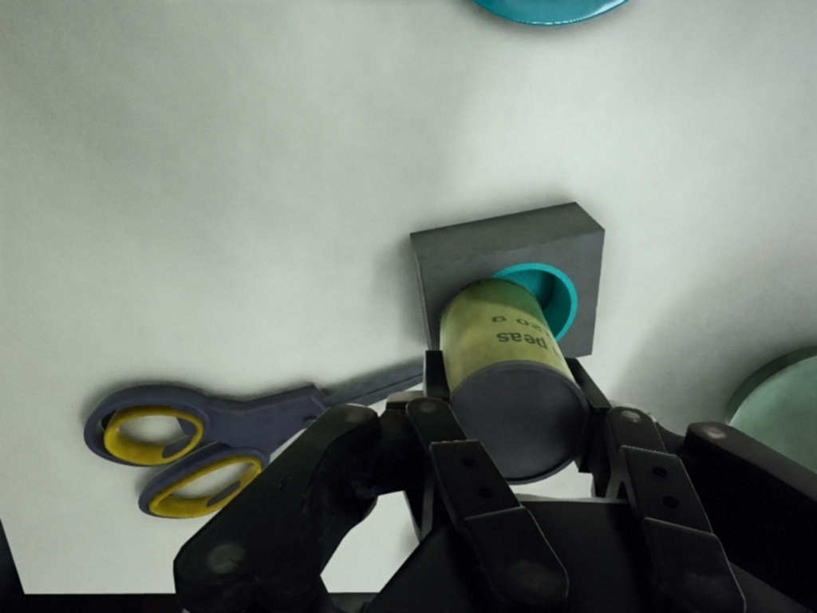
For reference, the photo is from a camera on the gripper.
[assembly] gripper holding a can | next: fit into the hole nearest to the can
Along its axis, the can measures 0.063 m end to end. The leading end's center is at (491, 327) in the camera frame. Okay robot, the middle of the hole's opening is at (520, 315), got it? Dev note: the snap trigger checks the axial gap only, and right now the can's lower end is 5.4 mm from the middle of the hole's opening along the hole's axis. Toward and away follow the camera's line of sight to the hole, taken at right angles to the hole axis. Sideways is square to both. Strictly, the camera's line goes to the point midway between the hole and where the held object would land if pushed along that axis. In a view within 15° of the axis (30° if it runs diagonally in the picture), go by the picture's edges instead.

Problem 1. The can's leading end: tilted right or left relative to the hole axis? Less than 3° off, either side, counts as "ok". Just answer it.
right
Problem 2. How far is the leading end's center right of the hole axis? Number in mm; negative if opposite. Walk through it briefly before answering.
Leading end at (491, 327), hole at (520, 315)
Gap along the axis ≈ 5.4 mm
Pushed straight in, it lands at (487, 320)
Its miss has a component of 31.6 px left
Scale that way ≈ 2.45 px/mm
Offset = 31.6 / 2.45 = 12.9 mm
Final answer: -12.9
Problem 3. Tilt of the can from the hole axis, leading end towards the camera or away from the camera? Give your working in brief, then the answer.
If it were straight, the can would be seen about 41° from end-on
It's seen about 29° from end-on
Its back end leans 41 - 29 = 12° towards the camera, so its leading end points away from the camera
Final answer: away
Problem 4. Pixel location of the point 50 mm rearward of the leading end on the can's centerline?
(511, 403)
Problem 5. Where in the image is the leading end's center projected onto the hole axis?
(524, 323)
